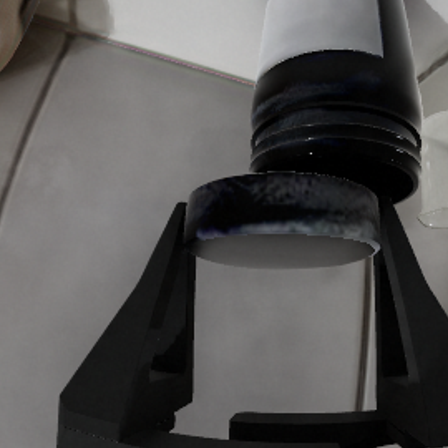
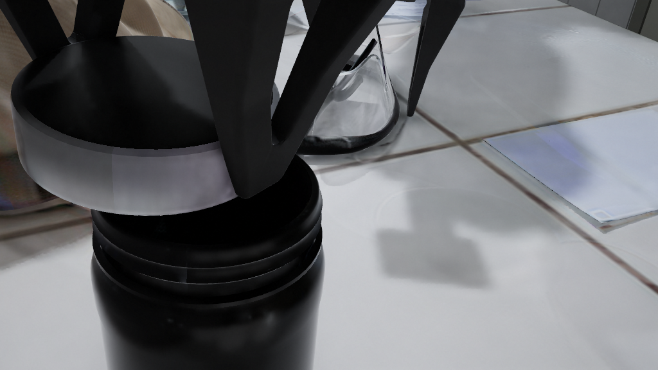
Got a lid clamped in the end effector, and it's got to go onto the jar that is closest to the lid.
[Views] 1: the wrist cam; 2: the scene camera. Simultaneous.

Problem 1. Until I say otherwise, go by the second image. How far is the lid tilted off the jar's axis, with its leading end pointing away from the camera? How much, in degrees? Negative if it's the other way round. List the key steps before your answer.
Leading end at (153, 141)
10 mm back along its center line: (152, 108)
If it were straight, that would be at (150, 107)
The difference has a component of 0.9 px nearer to the camera
At about 1.72 px/mm, that's 0.9 / 1.72 = 0.5 mm
Its back end leans asin(0.5 / 10) = 3° that way, so its leading end points further from the camera
Answer: 3
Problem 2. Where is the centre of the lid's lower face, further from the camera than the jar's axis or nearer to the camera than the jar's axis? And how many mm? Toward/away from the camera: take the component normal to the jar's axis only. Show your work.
The second image: leading end at (153, 141), jar at (209, 182)
The first image: leading end at (282, 208), jar at (335, 190)
Let g be the gap along the axis, d the offset away from the second image's camera, and s the offset to the right in the second image
s ≈ -14.0 mm
In the second image it looks 11.2 mm out along the axis: 0.84 g + 0.54 d + 0.03 s = 11.2
In the first image it looks 6.8 mm out along the axis: 0.94 g - 0.25 d - 0.25 s = 6.8
Solving: g = 6.5 mm, d = 11.4 mm
Answer: 11.4 mm further
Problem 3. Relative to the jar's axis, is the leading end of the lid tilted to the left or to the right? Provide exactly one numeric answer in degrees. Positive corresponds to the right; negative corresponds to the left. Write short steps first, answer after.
Leading end at (153, 141)
10 mm back along its center line: (152, 108)
If it were straight, that would be at (150, 107)
The difference has a component of 2.0 px to the right
At about 4.03 px/mm, that's 2.0 / 4.03 = 0.5 mm
Its back end leans asin(0.5 / 10) = 3° that way, so its leading end points to the left
Answer: -3
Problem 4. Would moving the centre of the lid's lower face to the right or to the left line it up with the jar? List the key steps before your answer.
Leading end at (153, 141), jar at (209, 182)
Gap along the axis ≈ 6.6 mm
Pushed straight on, it lands at (154, 162)
Its miss has a component of 54.0 px to the left
Scale that way ≈ 3.86 px/mm
Offset = 54.0 / 3.86 = 14.0 mm
Answer: right
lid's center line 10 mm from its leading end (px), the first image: (282, 236)
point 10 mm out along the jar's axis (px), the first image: (334, 218)
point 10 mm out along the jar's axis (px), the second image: (208, 148)
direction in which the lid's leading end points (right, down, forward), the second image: [-0.14, 0.81, 0.57]
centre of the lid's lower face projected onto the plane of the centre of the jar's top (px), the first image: (284, 190)
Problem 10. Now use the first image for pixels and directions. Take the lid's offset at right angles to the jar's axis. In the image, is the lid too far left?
Yes
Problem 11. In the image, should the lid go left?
No
